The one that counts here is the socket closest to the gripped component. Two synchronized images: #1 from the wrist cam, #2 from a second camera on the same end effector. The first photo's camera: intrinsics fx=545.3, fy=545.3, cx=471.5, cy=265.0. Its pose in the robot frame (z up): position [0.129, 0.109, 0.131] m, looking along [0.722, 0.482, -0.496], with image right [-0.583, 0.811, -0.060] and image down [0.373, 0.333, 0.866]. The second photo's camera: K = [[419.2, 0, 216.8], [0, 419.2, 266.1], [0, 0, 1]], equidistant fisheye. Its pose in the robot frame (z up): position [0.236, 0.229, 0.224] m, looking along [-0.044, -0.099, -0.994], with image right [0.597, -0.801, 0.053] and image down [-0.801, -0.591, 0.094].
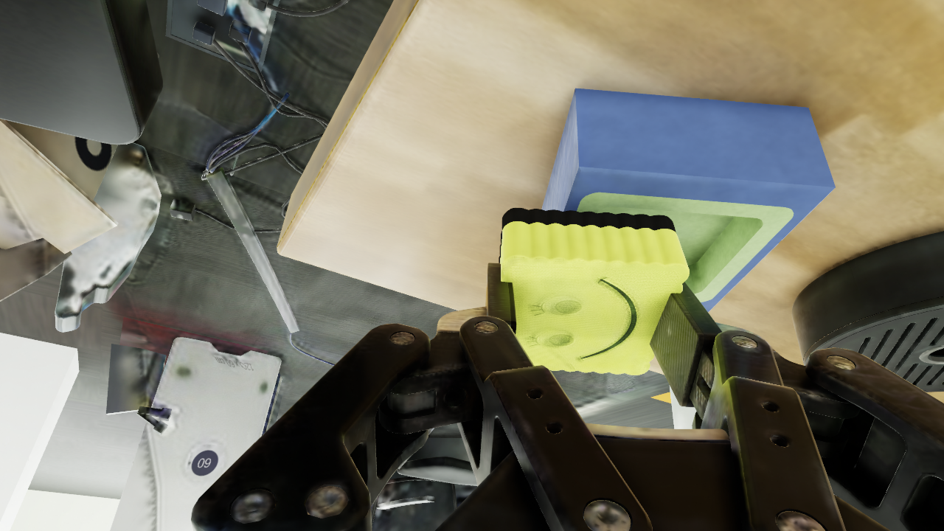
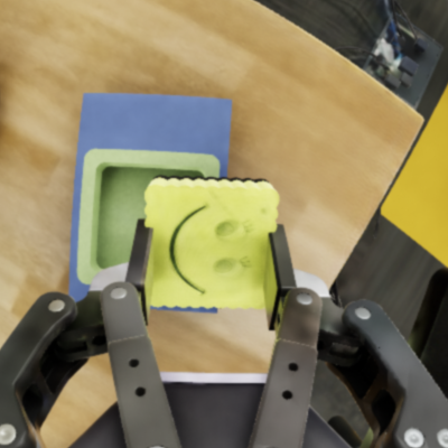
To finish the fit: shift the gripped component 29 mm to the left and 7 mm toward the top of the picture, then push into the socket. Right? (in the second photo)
Not yet. Swing the gripped component's back end 16.6 degrees toward the top of the picture, pivoting on its leading end. Roll it 2.3 degrees clockwise, as seen from its back end. Then make that move, and guide it straight in.
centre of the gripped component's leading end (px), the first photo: (575, 272)
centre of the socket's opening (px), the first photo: (655, 255)
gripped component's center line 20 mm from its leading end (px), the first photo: (581, 318)
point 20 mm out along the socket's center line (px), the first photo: (662, 308)
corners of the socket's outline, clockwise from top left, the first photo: (600, 205), (769, 219), (698, 295), (565, 284)
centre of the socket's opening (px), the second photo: (146, 219)
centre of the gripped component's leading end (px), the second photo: (209, 233)
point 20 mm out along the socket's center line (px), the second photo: (140, 218)
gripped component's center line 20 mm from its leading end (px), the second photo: (210, 249)
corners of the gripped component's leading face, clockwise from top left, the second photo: (150, 174), (271, 178), (262, 288), (151, 285)
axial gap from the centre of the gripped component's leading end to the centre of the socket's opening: 12 mm
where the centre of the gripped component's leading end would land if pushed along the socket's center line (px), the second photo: (208, 233)
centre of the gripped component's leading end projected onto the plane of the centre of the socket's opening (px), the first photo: (574, 241)
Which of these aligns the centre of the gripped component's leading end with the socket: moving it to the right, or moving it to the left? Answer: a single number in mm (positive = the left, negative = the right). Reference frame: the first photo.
-26
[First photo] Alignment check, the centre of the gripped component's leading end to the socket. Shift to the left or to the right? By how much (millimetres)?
right, 26 mm
